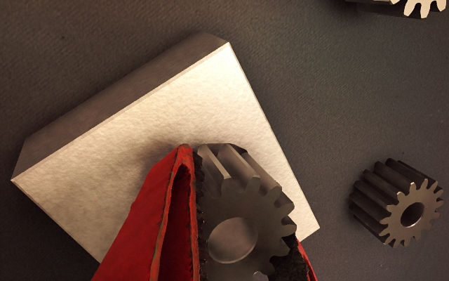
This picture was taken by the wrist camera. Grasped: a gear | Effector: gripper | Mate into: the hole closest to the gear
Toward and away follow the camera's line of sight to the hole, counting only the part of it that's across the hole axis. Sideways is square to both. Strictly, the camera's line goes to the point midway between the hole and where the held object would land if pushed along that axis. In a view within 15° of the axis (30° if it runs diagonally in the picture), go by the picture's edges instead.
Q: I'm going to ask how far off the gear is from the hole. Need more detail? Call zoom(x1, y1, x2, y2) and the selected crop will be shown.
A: zoom(110, 31, 360, 281)
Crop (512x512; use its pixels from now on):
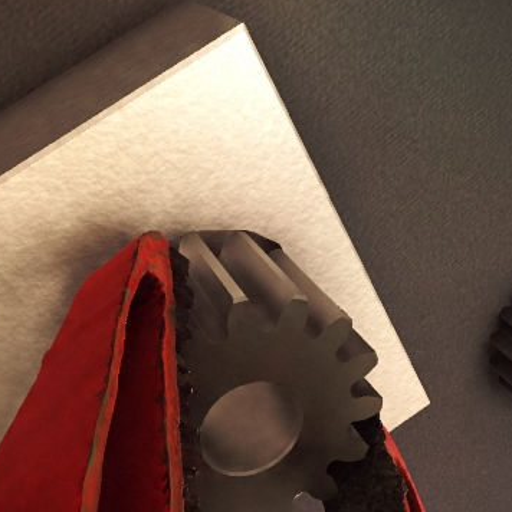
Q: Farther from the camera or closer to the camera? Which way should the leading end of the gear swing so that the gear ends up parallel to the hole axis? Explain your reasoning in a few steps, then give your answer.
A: If it were straight, the gear would be seen about 37° from end-on
It's seen about 34° from end-on
Its rear end leans 37 - 34 = 3° closer to the camera, so its leading end points farther from the camera
So: closer
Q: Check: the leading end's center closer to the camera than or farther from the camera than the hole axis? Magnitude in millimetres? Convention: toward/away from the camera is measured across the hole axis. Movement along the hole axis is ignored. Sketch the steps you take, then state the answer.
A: Leading end at (201, 343), hole at (206, 345)
Gap along the axis ≈ 2.5 mm
Pushed straight in, it lands at (197, 335)
Its miss has a component of 13.7 px closer to the camera
Scale that way ≈ 4.58 px/mm
Offset = 13.7 / 4.58 = 3.0 mm
So: closer, 3.0 mm
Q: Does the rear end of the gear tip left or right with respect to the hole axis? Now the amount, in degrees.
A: 0°
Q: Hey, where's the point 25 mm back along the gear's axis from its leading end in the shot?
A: (251, 428)
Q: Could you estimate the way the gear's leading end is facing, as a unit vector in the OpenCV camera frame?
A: [-0.32, -0.34, 0.88]
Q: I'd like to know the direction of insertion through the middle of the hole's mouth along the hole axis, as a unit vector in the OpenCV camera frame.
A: [-0.34, -0.38, 0.86]
